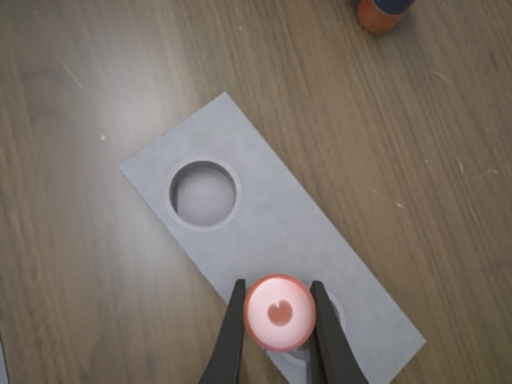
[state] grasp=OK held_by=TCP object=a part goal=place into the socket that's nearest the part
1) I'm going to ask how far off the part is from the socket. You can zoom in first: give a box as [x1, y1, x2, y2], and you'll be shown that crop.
[140, 144, 380, 384]
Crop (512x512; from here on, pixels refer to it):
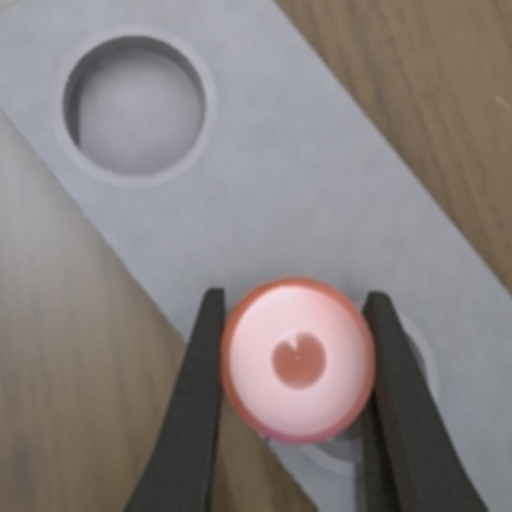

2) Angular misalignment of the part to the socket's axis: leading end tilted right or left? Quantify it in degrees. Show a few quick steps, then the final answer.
Leading end at (288, 347)
20 mm back along its center line: (295, 356)
If it were straight, that would be at (315, 370)
The difference has a component of 19.1 px left
At about 5.57 px/mm, that's 19.1 / 5.57 = 3.4 mm
Its tail end leans asin(3.4 / 20) = 10° that way, so its leading end points right
=> right, 10°

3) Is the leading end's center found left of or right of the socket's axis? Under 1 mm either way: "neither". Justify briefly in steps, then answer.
Leading end at (288, 347), socket at (361, 386)
Gap along the axis ≈ 5.4 mm
Pushed straight in, it lands at (283, 341)
Its miss has a component of 77.6 px left
Scale that way ≈ 4.56 px/mm
Offset = 77.6 / 4.56 = 17.0 mm
=> left

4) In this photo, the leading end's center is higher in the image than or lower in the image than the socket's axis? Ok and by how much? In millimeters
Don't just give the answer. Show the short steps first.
Leading end at (288, 347), socket at (361, 386)
Gap along the axis ≈ 5.4 mm
Pushed straight in, it lands at (283, 341)
Its miss has a component of 48.1 px up in the image
Scale that way ≈ 4.94 px/mm
Offset = 48.1 / 4.94 = 9.7 mm
=> higher, 9.7 mm

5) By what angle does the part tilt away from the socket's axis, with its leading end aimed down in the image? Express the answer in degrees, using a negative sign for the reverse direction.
+7

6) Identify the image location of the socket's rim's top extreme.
(359, 312)

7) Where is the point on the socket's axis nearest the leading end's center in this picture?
(370, 393)
